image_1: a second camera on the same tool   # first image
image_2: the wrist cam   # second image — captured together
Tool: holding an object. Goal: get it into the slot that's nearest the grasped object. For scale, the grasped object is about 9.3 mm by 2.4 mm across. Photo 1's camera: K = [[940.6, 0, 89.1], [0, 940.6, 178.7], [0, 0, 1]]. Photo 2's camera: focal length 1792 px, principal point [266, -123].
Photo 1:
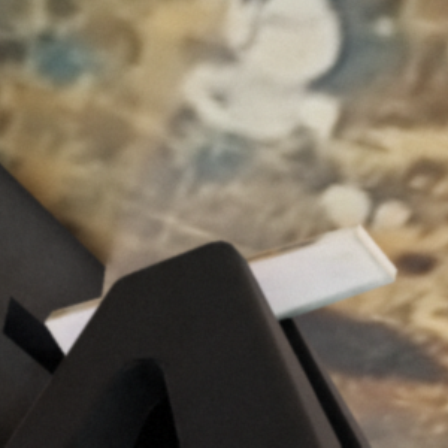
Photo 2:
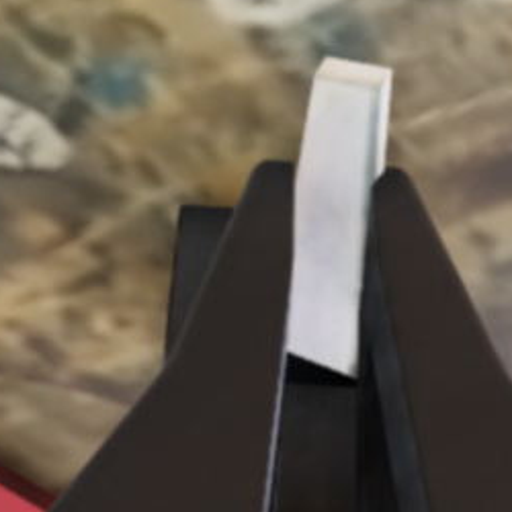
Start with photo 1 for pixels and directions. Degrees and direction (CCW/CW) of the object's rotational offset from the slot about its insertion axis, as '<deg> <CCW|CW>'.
23 CW
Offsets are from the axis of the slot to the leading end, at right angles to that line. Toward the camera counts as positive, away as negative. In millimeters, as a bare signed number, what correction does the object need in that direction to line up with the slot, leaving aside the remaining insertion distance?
-1.3
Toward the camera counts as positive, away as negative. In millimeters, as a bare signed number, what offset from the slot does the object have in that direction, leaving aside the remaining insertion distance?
1.3
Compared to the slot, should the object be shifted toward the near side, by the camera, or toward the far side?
Toward the far side, 1.3 mm.
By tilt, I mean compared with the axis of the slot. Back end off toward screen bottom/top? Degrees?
Toward screen bottom, 2°
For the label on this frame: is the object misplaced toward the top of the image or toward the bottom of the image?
Bottom
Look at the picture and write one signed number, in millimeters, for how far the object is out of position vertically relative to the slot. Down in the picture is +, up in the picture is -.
+2.0 mm
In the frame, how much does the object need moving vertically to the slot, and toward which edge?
2.0 mm, toward the top edge
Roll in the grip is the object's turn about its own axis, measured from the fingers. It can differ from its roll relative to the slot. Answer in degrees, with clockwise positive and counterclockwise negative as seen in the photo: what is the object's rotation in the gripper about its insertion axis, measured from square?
+23°
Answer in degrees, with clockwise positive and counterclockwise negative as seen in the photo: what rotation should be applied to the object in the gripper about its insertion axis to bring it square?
-23°
